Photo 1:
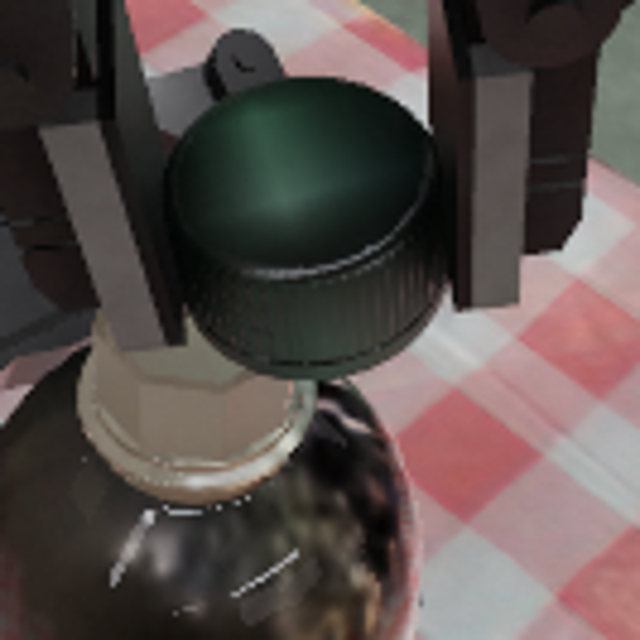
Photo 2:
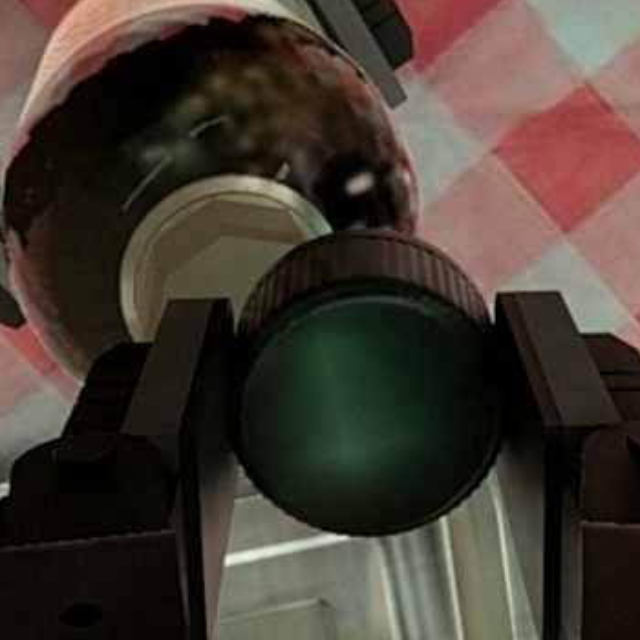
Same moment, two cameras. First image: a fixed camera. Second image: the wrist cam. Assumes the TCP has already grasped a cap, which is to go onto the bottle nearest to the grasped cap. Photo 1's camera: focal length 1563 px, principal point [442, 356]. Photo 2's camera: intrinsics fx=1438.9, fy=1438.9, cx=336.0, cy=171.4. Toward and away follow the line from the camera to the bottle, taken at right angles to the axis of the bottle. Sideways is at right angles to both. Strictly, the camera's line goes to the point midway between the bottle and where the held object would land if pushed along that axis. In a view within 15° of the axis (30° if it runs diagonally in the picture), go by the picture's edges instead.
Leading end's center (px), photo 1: [316, 273]
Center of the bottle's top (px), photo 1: [199, 311]
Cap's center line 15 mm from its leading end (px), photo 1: [303, 185]
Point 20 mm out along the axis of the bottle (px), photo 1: [201, 189]
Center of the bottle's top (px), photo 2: [245, 322]
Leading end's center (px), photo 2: [365, 351]
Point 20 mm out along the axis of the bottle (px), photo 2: [263, 380]
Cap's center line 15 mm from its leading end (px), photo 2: [367, 407]
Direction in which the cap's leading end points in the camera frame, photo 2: [0.00, -0.27, 0.96]
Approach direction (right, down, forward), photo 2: [-0.16, -0.20, 0.97]
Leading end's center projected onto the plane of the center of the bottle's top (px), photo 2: [352, 328]
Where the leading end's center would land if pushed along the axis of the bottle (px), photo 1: [311, 320]

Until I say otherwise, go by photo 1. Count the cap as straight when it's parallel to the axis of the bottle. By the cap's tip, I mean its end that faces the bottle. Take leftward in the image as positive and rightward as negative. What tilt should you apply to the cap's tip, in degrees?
8.7°

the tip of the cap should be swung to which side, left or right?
left

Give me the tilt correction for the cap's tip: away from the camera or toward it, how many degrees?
Toward the camera, 4.4°

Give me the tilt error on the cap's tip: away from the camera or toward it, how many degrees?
Away from the camera, 4.4°

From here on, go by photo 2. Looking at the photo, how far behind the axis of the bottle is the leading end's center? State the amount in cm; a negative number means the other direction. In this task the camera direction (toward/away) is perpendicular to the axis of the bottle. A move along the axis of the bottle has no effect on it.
0.61

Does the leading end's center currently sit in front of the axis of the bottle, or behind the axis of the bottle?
Behind
